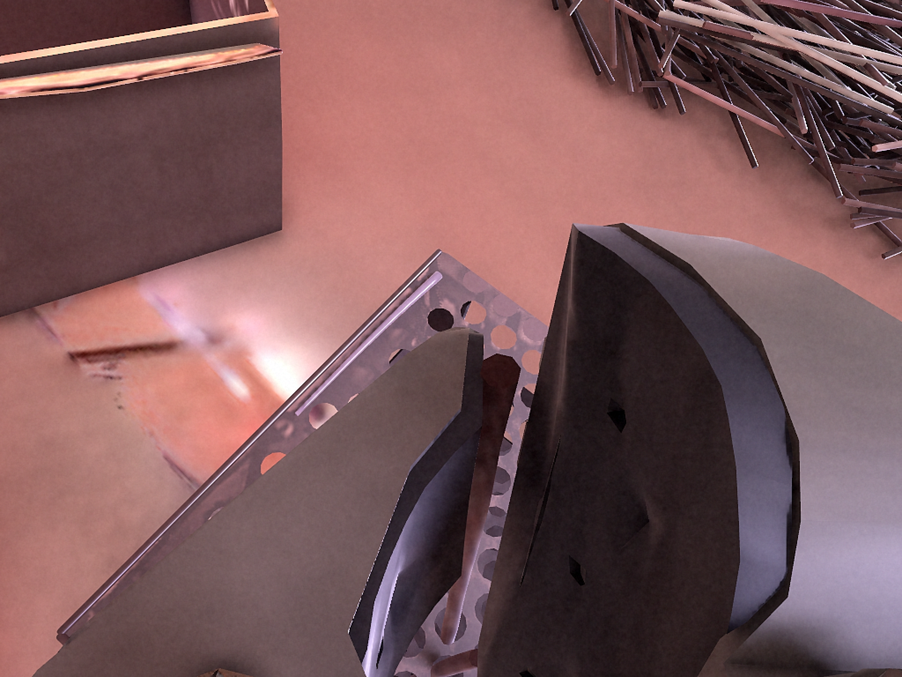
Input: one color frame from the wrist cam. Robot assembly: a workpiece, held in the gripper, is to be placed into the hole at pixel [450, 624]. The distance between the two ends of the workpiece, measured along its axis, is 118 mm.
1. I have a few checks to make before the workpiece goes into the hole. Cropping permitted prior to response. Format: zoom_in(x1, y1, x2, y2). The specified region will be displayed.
zoom_in(380, 567, 490, 677)
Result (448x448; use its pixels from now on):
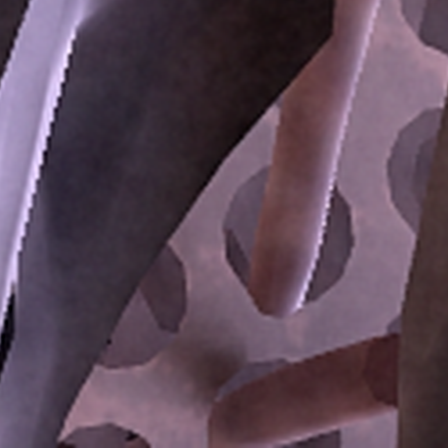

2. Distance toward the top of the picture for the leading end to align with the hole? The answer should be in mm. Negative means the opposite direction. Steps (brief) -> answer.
Leading end at (277, 287), hole at (289, 234)
Gap along the axis ≈ 11.4 mm
Pushed straight in, it lands at (246, 300)
Its miss has a component of 66.1 px toward the bottom of the picture
Scale that way ≈ 18.04 px/mm
Offset = 66.1 / 18.04 = 3.7 mm
Answer: 3.7

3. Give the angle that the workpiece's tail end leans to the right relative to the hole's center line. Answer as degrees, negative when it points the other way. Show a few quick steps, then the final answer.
Leading end at (277, 287)
30 mm back along its center line: (302, 161)
If it were straight, that would be at (381, 246)
The difference has a component of 76.7 px to the left
At about 20.9 px/mm, that's 76.7 / 20.9 = 3.7 mm
Its tail end leans asin(3.7 / 30) = 7° that way, so its leading end points to the right
Answer: -7

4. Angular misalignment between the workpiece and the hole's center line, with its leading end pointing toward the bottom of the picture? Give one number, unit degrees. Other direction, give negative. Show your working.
Leading end at (277, 287)
30 mm back along its center line: (302, 161)
If it were straight, that would be at (381, 246)
The difference has a component of 84.1 px toward the top of the picture
At about 22.78 px/mm, that's 84.1 / 22.78 = 3.7 mm
Its tail end leans asin(3.7 / 30) = 7° that way, so its leading end points toward the bottom of the picture
Answer: 7
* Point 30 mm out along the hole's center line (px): (387, 186)
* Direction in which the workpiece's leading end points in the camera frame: [-0.04, 0.55, 0.83]
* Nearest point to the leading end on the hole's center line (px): (322, 218)
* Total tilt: 10°
